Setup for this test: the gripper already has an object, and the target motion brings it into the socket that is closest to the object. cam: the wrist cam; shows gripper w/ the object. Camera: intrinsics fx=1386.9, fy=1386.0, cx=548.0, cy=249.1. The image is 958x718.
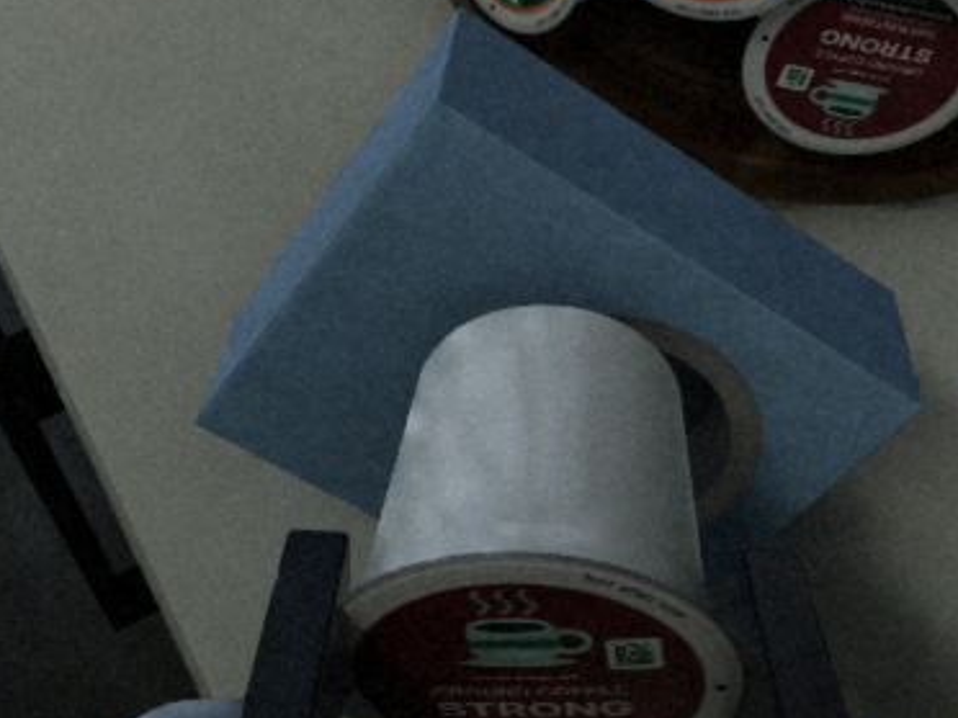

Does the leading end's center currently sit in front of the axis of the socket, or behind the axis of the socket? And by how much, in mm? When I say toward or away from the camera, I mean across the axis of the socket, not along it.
In front, 23 mm
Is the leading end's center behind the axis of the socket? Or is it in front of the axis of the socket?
In front
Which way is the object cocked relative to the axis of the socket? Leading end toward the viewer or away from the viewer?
Toward
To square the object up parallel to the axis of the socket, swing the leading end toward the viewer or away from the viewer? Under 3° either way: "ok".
Away
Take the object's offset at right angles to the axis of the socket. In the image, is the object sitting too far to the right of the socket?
No
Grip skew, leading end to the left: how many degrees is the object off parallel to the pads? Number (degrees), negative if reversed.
-3
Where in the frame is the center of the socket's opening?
(604, 440)
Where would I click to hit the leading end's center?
(549, 390)
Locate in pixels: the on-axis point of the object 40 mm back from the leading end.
(529, 648)
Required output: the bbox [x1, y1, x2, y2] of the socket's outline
[479, 340, 730, 530]
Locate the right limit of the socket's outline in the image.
(731, 447)
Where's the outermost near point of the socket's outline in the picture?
(611, 340)
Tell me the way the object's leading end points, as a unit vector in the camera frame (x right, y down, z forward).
[0.06, -0.69, 0.72]
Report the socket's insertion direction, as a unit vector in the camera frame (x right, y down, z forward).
[0.05, -0.56, 0.83]
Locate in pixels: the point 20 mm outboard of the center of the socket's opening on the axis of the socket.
(602, 532)
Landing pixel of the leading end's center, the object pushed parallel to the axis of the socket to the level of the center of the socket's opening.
(554, 322)
